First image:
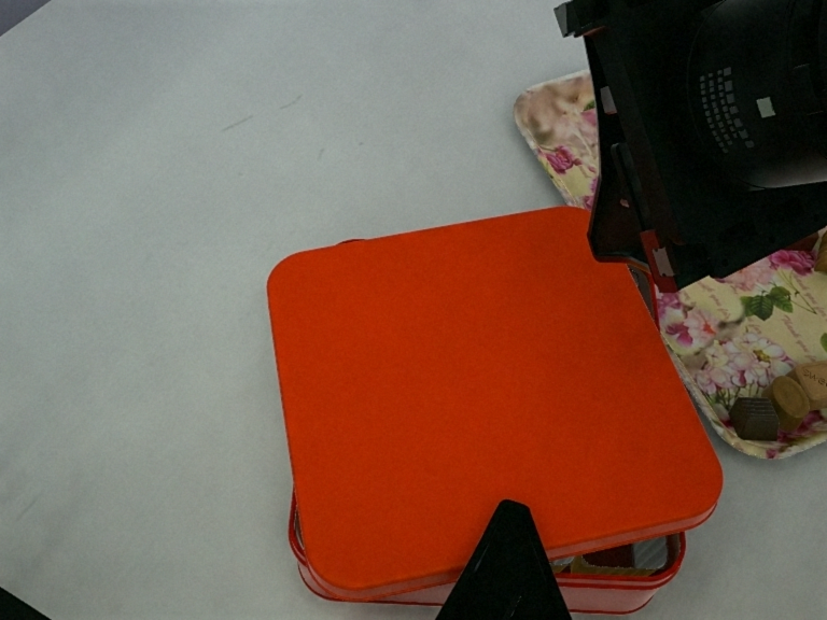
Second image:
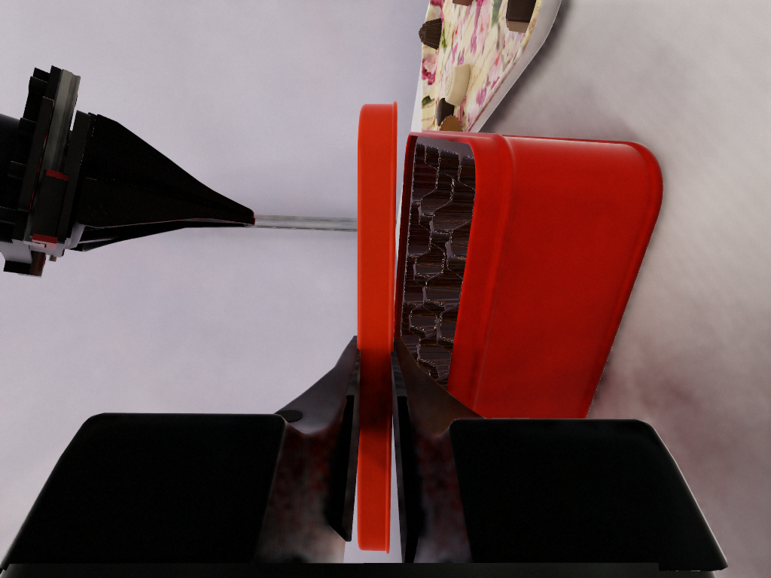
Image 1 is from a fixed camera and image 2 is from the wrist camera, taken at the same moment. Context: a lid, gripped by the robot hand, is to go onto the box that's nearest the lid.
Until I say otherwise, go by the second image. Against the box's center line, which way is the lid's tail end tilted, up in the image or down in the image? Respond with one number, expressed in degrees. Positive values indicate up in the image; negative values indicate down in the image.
0
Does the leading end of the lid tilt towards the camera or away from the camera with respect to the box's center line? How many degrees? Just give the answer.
towards, 6°
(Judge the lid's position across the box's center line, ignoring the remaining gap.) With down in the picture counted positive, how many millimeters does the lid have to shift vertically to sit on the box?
-7.2 mm
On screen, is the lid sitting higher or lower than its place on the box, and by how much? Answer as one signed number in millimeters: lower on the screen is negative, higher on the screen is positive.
-7.2 mm
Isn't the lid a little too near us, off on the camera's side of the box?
No
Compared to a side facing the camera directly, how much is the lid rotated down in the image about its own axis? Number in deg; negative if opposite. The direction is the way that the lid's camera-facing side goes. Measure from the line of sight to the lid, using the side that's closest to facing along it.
+12
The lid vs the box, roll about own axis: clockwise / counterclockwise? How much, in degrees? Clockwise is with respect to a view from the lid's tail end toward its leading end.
counterclockwise, 15°
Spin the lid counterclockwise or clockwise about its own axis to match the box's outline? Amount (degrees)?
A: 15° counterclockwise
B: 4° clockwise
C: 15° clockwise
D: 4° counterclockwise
C
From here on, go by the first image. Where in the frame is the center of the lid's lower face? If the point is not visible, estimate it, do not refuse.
[474, 382]
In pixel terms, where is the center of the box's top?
[487, 391]
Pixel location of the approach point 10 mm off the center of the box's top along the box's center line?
[489, 382]
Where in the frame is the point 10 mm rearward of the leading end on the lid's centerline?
[475, 371]
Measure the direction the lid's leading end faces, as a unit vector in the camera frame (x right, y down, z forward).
[0.02, 0.60, 0.80]
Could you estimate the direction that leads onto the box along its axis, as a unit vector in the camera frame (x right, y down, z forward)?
[-0.02, 0.53, 0.85]
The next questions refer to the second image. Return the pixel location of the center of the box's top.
[413, 294]
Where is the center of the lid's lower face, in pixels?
[393, 306]
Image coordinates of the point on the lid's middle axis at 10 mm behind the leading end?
[377, 305]
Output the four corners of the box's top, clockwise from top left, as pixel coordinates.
[406, 130], [487, 137], [424, 544], [392, 341]
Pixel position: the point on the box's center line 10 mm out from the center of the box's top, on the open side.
[397, 294]
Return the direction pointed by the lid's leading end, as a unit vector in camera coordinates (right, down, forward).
[1.00, 0.02, -0.02]
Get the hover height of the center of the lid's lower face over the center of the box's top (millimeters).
12.4 mm
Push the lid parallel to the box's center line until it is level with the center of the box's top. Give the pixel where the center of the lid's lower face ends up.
[413, 306]
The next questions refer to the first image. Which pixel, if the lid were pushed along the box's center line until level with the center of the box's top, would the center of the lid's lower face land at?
[473, 393]
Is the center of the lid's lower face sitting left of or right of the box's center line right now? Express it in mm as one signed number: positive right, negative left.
-6.7
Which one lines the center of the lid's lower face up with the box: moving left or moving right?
right
